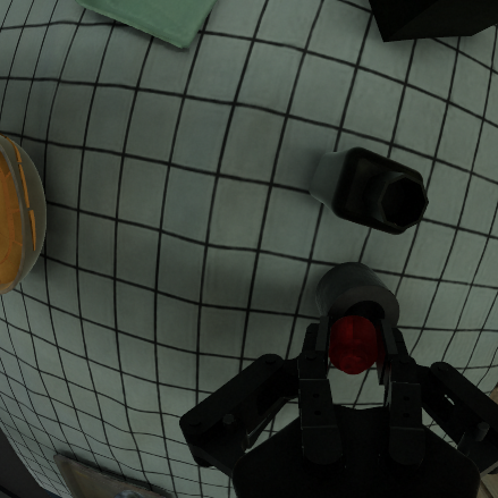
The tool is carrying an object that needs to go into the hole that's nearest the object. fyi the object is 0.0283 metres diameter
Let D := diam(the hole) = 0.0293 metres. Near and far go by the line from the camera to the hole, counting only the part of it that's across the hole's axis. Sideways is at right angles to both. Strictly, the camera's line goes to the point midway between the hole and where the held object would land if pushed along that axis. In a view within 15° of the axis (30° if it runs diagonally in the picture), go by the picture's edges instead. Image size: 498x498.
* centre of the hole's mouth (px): (363, 320)
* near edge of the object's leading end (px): (343, 316)
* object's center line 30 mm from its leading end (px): (353, 366)
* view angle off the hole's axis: 36°
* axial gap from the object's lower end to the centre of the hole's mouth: 9.9 mm
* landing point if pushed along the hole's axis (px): (348, 325)

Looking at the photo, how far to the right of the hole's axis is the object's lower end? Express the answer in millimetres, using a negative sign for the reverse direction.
-10.1

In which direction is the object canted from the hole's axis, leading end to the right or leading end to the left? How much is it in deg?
right, 14°

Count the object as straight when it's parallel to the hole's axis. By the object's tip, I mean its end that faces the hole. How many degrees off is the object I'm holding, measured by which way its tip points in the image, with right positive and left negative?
14°
